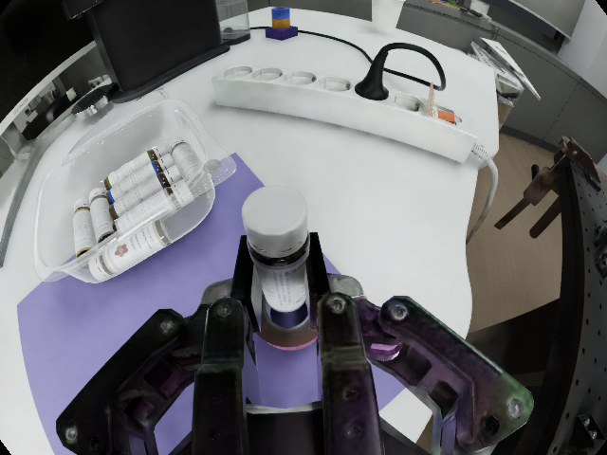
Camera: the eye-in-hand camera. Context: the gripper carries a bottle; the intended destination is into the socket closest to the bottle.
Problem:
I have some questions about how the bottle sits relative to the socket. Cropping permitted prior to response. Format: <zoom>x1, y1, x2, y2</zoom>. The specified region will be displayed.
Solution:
<zoom>200, 220, 370, 390</zoom>
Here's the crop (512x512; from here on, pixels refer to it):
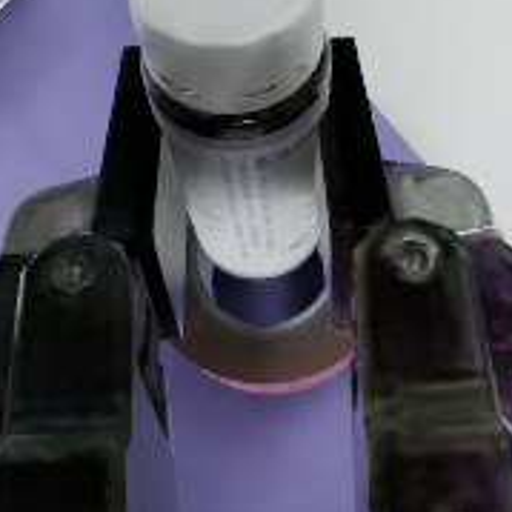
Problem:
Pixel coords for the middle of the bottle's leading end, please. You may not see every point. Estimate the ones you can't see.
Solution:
[259, 225]
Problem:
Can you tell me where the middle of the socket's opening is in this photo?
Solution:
[265, 258]
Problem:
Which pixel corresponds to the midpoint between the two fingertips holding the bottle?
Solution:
[244, 94]
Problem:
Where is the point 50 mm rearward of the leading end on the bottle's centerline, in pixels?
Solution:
[240, 92]
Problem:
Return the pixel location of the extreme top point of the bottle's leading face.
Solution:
[261, 170]
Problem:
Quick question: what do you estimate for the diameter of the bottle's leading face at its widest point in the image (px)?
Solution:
122 px
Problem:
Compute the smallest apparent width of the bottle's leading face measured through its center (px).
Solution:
113 px
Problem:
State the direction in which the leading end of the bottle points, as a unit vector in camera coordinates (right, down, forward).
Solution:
[-0.01, 0.58, 0.81]
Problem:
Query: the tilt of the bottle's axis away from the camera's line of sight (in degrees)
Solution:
21 deg
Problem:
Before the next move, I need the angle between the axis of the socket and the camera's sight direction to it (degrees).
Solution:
14 deg
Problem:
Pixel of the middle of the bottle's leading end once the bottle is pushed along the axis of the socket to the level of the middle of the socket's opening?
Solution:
[262, 237]
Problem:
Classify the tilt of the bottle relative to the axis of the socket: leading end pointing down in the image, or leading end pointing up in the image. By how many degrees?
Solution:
Down, 5 deg
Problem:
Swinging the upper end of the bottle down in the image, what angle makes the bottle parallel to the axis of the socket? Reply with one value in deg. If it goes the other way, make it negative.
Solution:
5
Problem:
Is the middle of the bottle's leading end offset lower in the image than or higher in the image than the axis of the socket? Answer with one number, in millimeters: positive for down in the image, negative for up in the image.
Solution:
-4.3
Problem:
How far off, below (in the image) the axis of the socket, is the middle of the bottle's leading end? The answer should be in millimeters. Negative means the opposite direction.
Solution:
-4.3
